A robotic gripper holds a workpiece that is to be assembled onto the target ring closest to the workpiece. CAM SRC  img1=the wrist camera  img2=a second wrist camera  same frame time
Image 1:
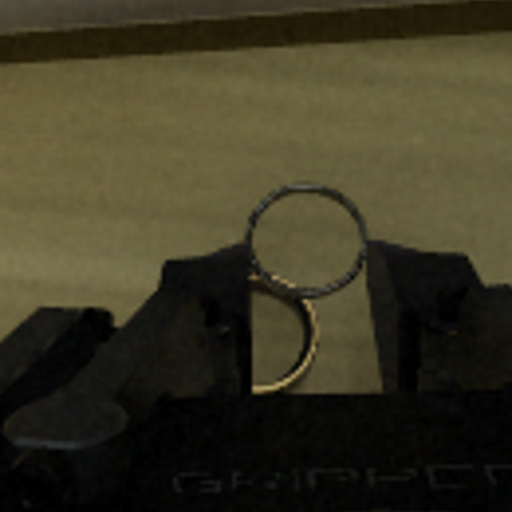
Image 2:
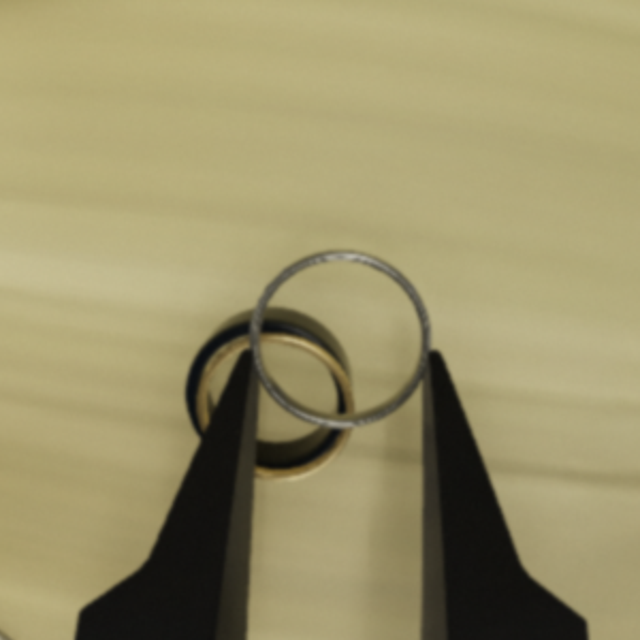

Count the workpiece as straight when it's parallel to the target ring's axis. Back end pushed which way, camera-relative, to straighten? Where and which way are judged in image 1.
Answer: Toward the camera.
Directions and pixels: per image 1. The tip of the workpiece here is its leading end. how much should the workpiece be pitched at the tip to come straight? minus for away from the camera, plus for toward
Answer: -3°
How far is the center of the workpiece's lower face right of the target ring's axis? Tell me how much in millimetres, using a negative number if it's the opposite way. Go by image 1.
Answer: 9
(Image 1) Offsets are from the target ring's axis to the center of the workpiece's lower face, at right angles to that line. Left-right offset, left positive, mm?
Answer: -9 mm
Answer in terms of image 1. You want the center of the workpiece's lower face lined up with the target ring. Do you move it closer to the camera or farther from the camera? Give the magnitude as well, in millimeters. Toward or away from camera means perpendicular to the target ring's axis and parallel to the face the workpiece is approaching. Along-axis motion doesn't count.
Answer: 13 mm closer
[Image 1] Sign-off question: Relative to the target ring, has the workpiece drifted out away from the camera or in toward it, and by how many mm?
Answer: Out away from the camera, 13 mm
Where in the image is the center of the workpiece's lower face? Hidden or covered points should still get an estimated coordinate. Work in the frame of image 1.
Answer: x=306, y=243
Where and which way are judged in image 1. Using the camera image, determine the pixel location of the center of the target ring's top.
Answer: x=256, y=330
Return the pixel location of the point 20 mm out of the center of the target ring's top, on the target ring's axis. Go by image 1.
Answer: x=254, y=290
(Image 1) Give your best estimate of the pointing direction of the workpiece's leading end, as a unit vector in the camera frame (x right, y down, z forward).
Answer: [-0.01, 0.54, 0.84]
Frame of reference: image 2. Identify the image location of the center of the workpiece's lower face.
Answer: x=340, y=337
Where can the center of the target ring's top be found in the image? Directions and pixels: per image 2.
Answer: x=274, y=412
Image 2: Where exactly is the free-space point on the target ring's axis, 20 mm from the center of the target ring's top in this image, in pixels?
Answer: x=252, y=485
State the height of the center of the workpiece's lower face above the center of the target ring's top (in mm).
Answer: 7
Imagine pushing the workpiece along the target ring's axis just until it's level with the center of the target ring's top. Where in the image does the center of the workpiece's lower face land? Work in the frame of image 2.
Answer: x=342, y=320
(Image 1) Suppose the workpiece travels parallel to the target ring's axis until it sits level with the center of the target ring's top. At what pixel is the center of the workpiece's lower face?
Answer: x=305, y=258
